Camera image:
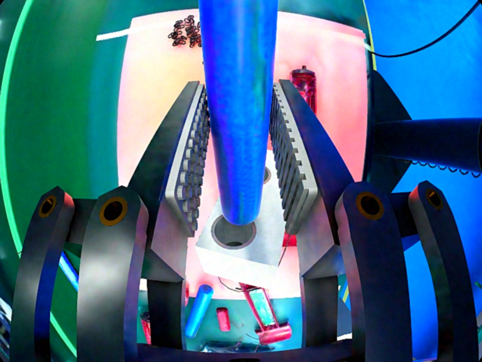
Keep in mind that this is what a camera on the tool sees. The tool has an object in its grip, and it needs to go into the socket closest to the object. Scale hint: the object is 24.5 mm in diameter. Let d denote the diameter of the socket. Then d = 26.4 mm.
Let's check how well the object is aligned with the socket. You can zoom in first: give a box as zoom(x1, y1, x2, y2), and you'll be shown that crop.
zoom(120, 50, 360, 290)
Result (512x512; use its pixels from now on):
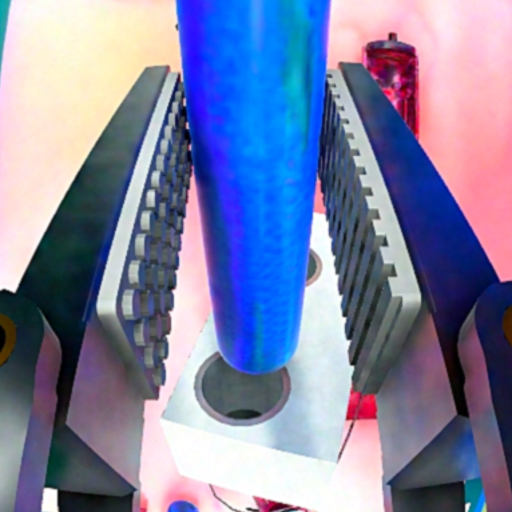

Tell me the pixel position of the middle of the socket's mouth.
(242, 383)

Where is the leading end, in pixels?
(257, 342)

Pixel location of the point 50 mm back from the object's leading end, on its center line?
(256, 216)

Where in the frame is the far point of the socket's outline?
(242, 350)

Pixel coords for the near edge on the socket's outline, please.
(242, 419)

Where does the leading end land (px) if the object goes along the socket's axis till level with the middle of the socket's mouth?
(257, 368)

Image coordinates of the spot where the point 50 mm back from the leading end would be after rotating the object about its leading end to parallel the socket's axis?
(259, 203)

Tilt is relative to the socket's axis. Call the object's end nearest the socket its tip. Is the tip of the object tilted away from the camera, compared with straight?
Yes

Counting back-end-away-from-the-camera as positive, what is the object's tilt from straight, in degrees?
-6 degrees

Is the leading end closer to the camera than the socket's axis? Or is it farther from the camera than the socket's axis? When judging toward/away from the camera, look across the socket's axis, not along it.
farther

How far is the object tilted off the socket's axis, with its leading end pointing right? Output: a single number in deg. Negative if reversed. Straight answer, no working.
1
